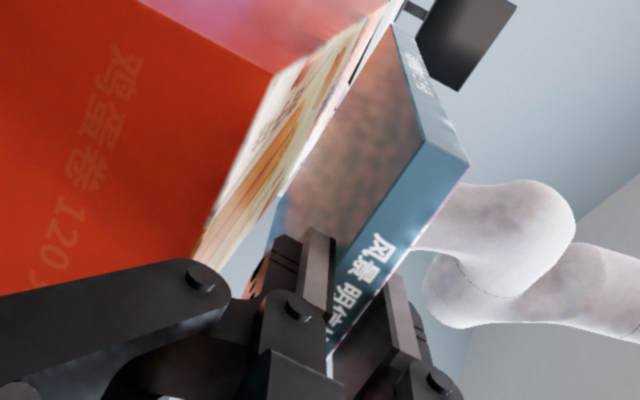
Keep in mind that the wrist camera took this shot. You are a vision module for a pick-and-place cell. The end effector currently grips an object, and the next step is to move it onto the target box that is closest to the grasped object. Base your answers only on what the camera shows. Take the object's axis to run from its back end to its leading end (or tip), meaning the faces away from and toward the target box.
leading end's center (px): [320, 185]
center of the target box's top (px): [306, 127]
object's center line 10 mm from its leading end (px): [346, 199]
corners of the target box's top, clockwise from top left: [276, 76], [390, 0], [315, 144], [127, 395]
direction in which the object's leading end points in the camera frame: [-0.86, -0.48, -0.17]
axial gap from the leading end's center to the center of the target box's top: 15.8 mm
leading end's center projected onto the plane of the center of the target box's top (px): [279, 162]
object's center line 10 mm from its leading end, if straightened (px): [347, 199]
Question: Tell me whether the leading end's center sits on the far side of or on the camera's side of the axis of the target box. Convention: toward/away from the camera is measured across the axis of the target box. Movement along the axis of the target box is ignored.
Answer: camera's side
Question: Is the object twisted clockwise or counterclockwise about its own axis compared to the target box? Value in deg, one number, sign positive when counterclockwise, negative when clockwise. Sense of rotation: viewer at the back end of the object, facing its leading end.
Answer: -1
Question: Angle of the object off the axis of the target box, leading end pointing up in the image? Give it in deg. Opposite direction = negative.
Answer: +1
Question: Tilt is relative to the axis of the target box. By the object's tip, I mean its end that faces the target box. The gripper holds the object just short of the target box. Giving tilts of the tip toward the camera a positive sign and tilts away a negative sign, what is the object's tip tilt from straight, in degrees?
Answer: +10°
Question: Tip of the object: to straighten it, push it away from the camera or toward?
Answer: Away
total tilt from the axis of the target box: 10°
